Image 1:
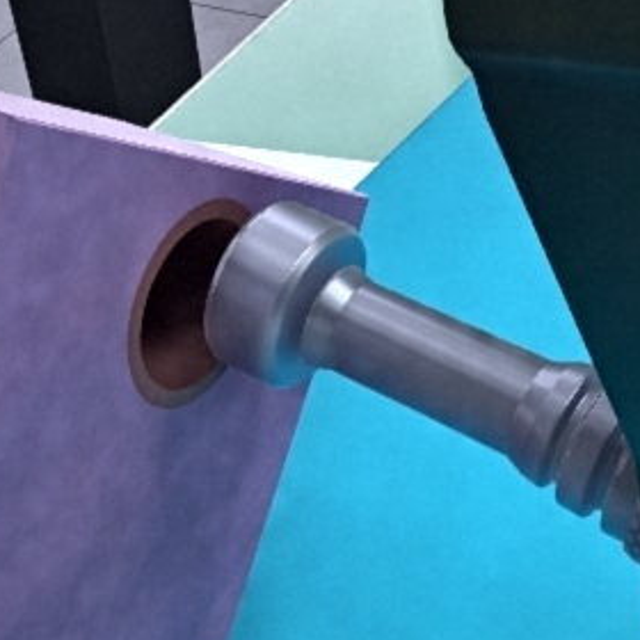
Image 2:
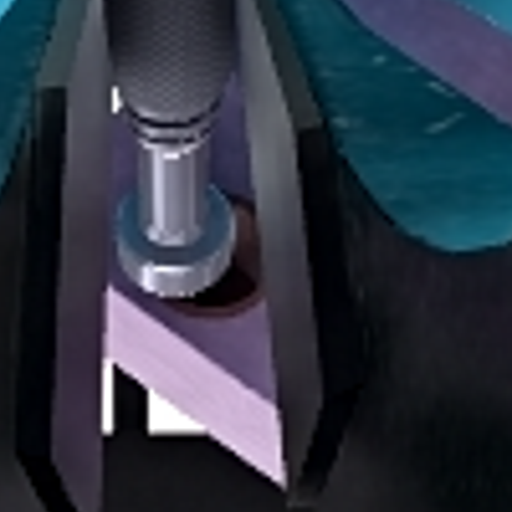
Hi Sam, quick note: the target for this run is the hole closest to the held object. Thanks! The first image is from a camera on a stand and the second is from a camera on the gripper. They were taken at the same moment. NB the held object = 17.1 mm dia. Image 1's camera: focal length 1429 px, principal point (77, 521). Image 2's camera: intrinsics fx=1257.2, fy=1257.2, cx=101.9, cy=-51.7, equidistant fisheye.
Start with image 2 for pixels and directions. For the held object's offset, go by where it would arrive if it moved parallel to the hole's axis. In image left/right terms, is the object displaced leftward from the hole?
Yes

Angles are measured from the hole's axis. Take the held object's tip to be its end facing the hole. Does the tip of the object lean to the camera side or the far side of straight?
It leans to the camera side, by 7°.
